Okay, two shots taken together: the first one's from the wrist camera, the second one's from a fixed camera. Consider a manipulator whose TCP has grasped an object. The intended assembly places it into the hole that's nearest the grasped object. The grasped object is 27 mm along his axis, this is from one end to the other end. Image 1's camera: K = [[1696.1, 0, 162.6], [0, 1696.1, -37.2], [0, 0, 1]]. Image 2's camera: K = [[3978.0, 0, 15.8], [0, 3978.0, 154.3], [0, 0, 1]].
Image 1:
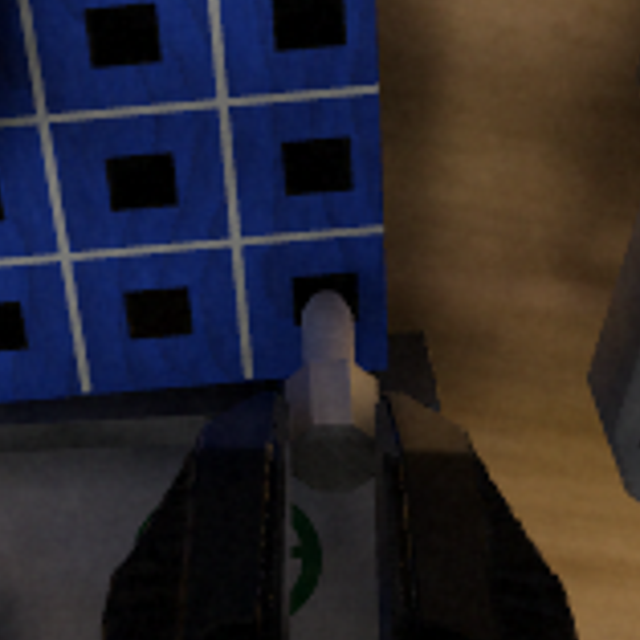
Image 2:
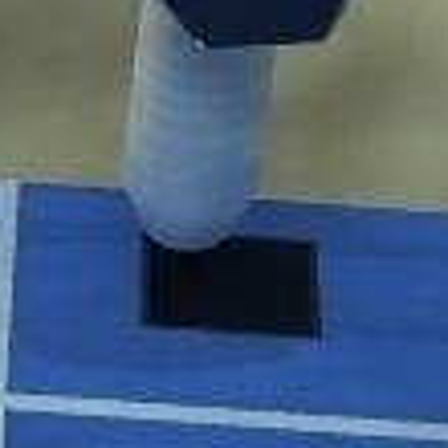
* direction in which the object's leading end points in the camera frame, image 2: [-0.08, 0.81, 0.59]
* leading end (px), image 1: (326, 300)
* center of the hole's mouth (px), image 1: (325, 299)
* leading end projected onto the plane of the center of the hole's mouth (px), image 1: (323, 284)
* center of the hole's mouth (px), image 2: (230, 283)
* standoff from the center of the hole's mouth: 3.0 mm
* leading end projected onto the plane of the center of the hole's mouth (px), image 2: (178, 280)
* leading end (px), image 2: (183, 227)
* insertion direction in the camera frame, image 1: [-0.02, -0.52, 0.86]
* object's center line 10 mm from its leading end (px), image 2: (205, 54)
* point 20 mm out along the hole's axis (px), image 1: (343, 412)
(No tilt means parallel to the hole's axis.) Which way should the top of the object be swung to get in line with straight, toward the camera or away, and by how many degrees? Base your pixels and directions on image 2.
Away from the camera, 4°
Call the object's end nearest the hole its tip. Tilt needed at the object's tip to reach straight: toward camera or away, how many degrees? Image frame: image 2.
Toward, 4°
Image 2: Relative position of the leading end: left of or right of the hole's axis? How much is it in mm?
left, 2.5 mm
